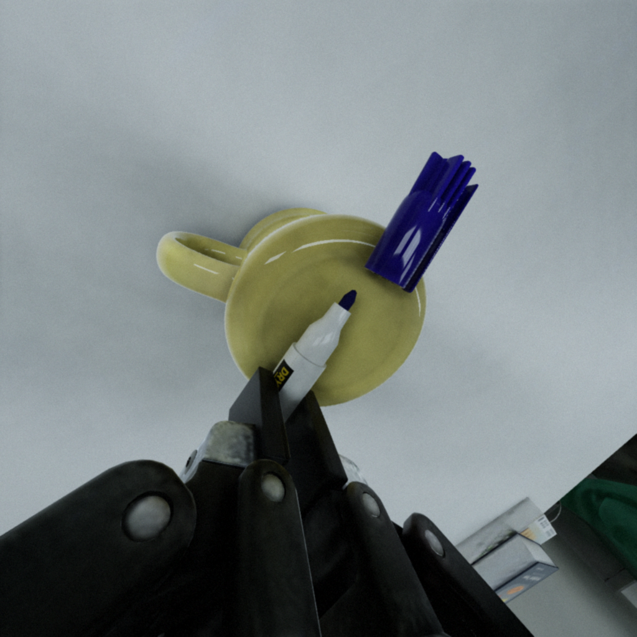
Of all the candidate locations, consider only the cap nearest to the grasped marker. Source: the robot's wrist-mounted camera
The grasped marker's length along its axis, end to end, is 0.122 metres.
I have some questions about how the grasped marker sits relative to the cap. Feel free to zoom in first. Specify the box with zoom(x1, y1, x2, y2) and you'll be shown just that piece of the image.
zoom(290, 220, 420, 350)
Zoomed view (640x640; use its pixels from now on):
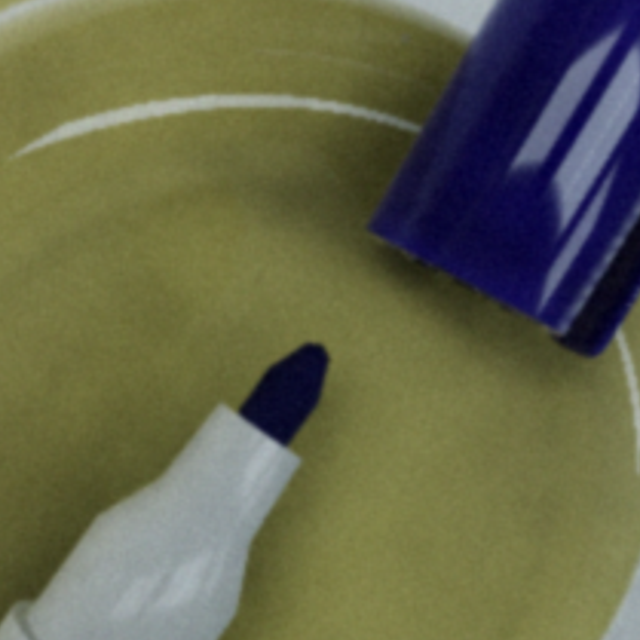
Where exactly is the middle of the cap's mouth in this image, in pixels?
(460,283)
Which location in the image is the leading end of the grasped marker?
(322,344)
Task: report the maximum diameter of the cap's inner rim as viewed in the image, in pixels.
190 px
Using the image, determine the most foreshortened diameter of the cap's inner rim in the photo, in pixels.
4 px
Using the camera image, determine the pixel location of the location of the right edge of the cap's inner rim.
(545,329)
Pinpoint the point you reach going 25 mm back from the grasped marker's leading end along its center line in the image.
(124,624)
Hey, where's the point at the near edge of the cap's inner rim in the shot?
(464,284)
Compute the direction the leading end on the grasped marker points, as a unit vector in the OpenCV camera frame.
[0.57, -0.81, -0.12]
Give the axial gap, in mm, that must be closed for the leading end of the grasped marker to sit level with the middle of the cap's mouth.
8.2 mm
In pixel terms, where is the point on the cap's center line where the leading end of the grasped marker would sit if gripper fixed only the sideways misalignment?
(400,384)
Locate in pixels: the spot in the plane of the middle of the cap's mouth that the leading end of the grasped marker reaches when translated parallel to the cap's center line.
(381,240)
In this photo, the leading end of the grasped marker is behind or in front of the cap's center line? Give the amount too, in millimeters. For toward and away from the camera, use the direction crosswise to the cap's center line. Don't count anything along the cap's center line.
Unclear from this view: somewhere between 10.0 mm in front and 12.0 mm behind. I'd look again from closer, or from another side.
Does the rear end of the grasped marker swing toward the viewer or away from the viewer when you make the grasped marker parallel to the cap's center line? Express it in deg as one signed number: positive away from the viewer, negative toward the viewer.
10
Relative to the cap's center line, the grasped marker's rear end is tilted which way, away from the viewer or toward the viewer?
toward
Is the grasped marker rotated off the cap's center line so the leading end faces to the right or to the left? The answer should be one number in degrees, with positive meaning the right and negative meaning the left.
5
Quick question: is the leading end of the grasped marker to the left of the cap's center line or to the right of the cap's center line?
left
